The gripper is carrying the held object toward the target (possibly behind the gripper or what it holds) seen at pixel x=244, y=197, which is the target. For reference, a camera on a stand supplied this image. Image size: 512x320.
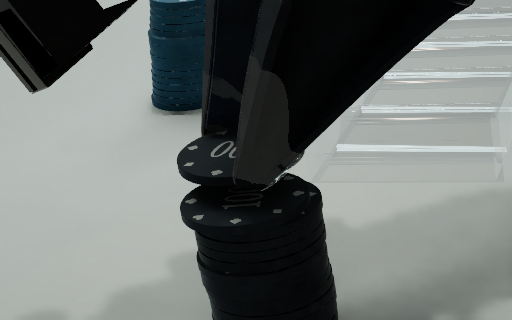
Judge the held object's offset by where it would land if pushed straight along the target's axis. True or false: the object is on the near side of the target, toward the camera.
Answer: False
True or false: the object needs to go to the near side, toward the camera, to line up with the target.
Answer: True
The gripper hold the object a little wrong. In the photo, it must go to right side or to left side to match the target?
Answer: Left side
